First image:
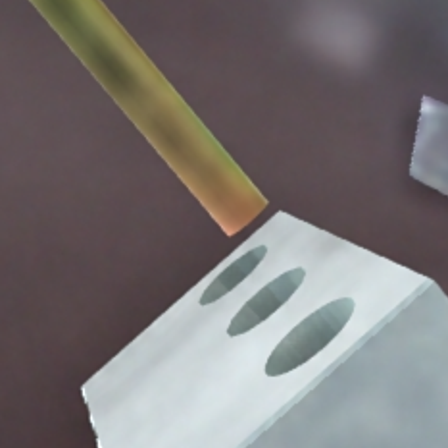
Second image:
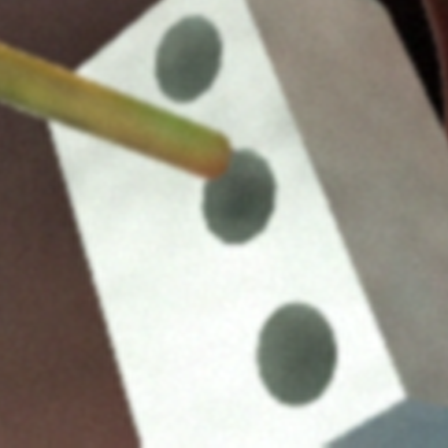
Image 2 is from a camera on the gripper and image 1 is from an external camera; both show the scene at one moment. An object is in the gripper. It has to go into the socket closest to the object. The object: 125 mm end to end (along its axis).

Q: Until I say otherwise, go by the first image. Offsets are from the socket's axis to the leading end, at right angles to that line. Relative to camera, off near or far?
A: Far
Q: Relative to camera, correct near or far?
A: Near
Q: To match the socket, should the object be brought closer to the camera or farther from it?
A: Closer
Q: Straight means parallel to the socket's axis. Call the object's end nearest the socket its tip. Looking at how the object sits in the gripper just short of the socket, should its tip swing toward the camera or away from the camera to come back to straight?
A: Its tip should swing 4° away from the camera.
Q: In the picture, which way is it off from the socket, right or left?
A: right
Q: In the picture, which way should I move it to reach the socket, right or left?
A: left
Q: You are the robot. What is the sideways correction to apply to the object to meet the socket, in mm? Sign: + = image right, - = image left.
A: -4.5 mm
